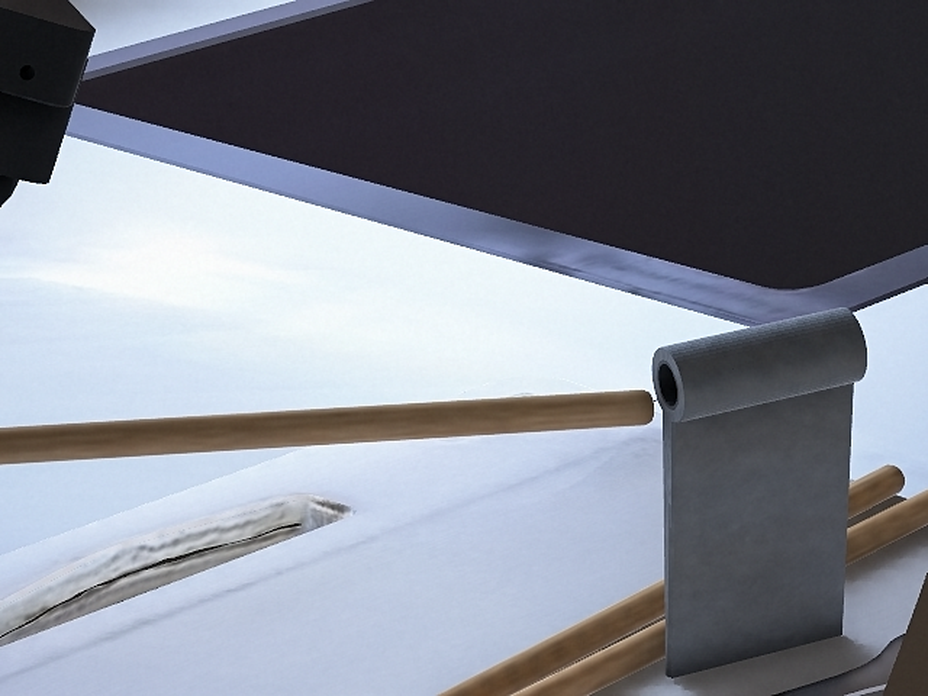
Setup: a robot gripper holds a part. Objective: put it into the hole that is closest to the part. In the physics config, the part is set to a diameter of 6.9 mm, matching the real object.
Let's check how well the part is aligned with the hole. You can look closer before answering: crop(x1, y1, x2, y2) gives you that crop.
crop(530, 300, 740, 510)
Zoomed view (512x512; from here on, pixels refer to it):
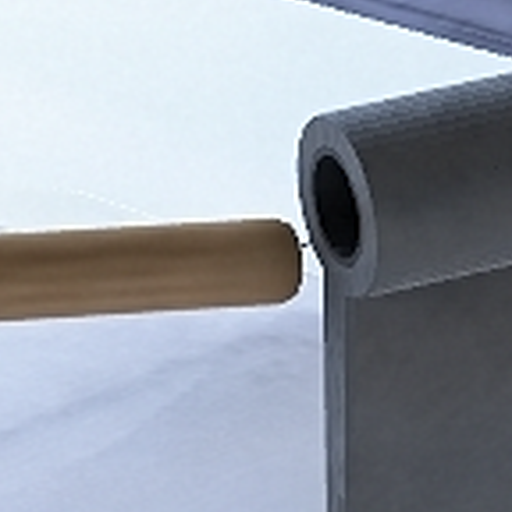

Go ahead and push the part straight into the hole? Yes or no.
No. Swing the part's tail end 9 degrees down in the image and 2 degrees closer to the camera, pivoting on its leading end. Move the part 3.4 mm up in the image and 8.7 mm closer to the camera. Then guide it straight in.
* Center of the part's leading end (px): (291, 260)
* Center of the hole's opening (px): (336, 206)
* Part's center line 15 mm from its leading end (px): (111, 271)
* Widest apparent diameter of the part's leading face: 87 px
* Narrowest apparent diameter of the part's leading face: 29 px
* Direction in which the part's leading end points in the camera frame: [0.96, -0.05, 0.28]
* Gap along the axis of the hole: 1.2 mm
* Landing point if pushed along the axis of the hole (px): (305, 257)
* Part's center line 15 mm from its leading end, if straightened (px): (118, 299)
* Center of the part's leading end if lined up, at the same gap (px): (322, 209)
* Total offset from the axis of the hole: 9.4 mm
